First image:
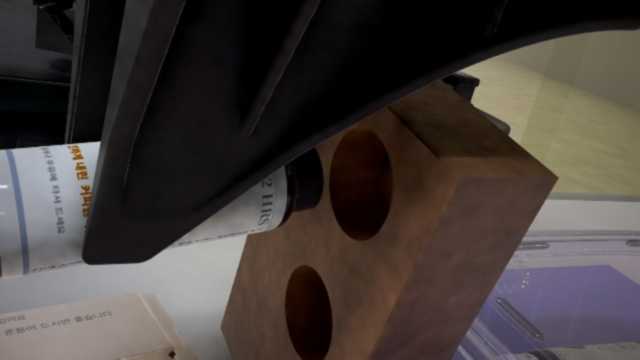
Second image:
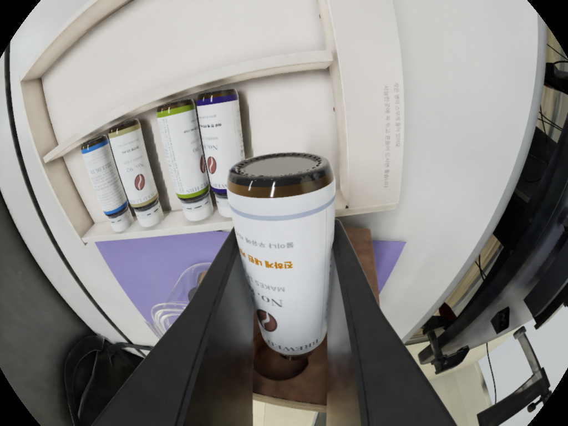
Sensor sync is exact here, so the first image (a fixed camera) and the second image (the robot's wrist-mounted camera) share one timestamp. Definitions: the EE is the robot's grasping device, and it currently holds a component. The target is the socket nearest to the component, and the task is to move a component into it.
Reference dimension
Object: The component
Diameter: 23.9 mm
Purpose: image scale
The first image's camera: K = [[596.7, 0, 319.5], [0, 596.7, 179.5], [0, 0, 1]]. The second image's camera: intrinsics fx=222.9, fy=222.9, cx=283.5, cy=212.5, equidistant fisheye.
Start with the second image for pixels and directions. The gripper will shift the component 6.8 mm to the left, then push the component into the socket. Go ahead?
Not yet. Swing the component's rear end 3.4° to the right and 6.1° nearer to the camera, pivoting on its leading end. Then make that move, and guide it straight in.
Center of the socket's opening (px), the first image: [358, 184]
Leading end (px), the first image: [304, 173]
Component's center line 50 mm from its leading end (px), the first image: [87, 202]
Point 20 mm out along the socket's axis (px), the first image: [284, 184]
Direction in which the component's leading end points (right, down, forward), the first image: [0.85, -0.12, 0.51]
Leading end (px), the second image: [295, 341]
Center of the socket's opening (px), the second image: [279, 351]
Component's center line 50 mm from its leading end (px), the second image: [286, 240]
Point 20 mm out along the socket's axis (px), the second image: [277, 333]
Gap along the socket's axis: 11.4 mm
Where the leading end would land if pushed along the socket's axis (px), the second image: [294, 351]
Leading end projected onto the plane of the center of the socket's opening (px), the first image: [344, 174]
